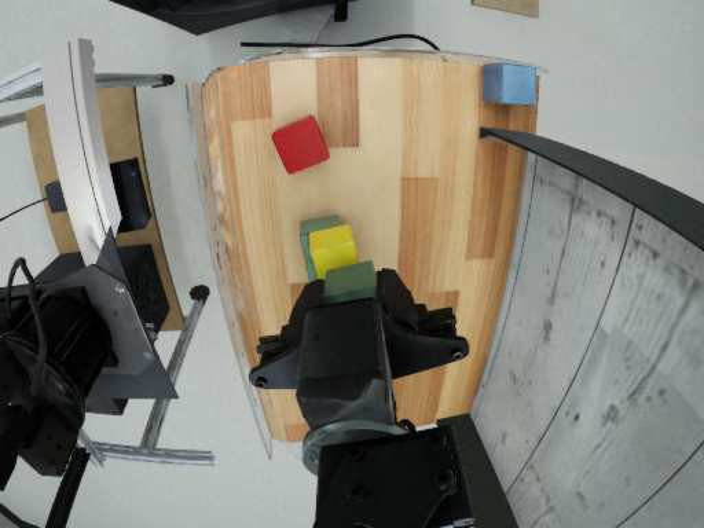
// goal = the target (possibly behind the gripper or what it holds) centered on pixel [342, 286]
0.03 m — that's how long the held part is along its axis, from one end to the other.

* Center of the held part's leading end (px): (354, 284)
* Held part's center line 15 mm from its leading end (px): (355, 298)
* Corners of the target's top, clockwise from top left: (309, 250), (354, 240), (371, 318), (331, 327)
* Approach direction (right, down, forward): [-0.12, -0.46, 0.88]
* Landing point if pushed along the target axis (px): (352, 278)
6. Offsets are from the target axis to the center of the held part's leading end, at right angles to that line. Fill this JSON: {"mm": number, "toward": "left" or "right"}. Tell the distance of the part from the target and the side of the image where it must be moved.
{"mm": 8, "toward": "left"}
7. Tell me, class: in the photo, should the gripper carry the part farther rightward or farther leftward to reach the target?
It should carry it farther leftward.
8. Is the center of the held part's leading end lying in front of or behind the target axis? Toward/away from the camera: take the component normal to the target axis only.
In front
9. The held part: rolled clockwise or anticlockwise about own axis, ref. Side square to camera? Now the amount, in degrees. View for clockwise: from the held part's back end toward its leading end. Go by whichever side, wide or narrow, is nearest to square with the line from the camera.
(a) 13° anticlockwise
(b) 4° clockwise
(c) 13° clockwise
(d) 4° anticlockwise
a
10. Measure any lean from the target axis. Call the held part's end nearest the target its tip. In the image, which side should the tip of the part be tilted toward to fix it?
Left
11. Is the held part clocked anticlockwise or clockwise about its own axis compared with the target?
Anticlockwise
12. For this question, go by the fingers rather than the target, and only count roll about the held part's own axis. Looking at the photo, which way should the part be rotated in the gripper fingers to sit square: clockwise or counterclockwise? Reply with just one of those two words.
clockwise
